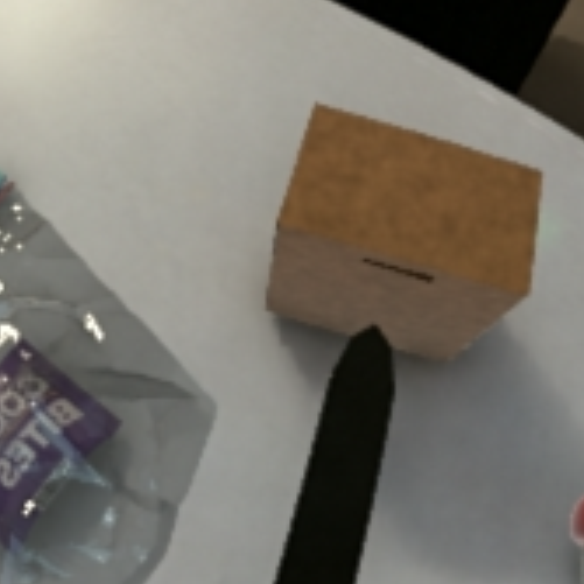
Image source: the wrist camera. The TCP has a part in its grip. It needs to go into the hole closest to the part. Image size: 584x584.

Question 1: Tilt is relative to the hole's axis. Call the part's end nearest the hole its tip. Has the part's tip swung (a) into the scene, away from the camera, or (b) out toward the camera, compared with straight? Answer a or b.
a
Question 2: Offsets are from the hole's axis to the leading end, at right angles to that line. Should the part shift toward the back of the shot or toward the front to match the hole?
Toward the back
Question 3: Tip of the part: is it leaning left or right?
Left.
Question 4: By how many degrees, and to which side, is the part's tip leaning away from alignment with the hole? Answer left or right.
2 degrees, left
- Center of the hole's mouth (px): x=397, y=270
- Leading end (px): x=375, y=324
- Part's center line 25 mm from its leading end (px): x=353, y=420
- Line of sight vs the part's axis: 63°
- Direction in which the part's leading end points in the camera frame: [0.27, -0.81, 0.53]
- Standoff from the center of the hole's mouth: 18.3 mm
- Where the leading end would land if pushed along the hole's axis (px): x=391, y=257
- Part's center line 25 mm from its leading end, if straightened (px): x=350, y=423
